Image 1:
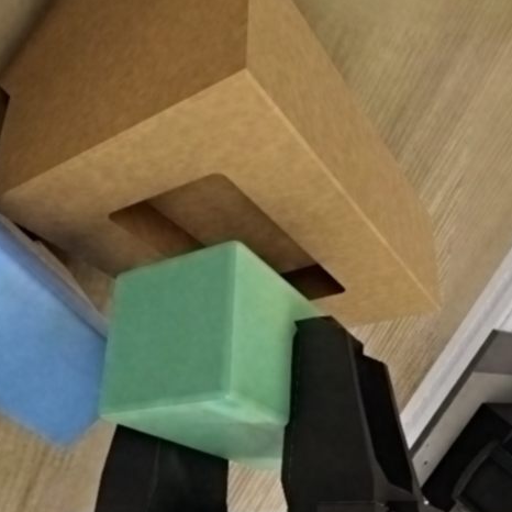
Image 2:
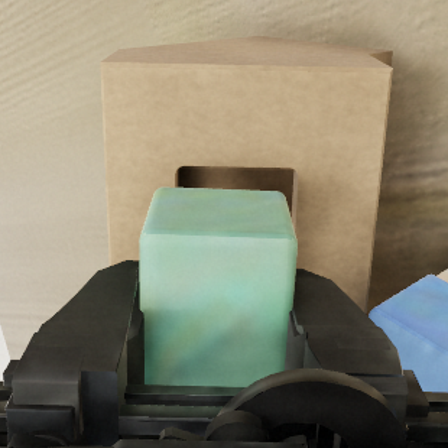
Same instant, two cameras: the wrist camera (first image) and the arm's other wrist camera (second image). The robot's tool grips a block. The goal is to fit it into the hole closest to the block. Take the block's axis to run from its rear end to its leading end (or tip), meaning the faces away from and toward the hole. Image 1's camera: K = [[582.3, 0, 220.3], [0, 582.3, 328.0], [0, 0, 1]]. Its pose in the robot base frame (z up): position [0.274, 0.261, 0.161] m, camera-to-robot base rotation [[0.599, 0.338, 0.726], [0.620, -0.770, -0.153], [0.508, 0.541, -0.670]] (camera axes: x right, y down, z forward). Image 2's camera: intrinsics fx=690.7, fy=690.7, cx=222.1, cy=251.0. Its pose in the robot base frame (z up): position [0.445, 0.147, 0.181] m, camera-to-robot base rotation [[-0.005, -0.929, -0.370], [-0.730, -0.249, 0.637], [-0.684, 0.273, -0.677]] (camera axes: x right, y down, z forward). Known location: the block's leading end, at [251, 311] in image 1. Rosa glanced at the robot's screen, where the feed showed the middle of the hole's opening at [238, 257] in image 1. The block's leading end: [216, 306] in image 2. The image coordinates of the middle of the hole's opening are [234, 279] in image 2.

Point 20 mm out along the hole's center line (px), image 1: [235, 334]
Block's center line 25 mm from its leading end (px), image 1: [247, 420]
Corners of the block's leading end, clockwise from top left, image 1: [113, 272], [235, 232], [363, 343], [261, 361]
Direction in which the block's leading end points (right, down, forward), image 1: [0.05, -0.92, 0.39]
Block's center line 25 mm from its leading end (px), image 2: [214, 361]
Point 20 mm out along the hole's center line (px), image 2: [234, 314]
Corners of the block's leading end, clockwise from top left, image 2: [153, 184], [287, 189], [270, 411], [153, 407]
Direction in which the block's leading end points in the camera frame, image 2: [0.01, -0.37, 0.93]
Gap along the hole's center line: 15.4 mm
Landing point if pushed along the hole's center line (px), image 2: [216, 279]
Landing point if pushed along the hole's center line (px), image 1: [253, 252]
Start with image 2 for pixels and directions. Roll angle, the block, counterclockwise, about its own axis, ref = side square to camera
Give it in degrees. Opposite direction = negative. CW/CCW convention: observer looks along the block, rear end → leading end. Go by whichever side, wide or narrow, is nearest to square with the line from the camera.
0
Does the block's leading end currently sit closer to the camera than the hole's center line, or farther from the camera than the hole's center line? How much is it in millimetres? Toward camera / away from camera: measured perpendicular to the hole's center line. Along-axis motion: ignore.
Farther, 0.1 mm
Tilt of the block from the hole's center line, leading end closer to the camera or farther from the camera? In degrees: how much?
0°
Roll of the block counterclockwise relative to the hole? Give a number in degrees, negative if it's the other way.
-1
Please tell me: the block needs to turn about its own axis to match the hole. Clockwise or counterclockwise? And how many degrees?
Counterclockwise, 1°
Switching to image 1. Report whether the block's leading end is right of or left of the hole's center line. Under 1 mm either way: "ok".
Right
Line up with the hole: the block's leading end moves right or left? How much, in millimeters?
Left, 3.5 mm
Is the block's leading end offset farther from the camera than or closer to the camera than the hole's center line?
Closer
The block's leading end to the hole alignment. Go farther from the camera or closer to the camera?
Farther
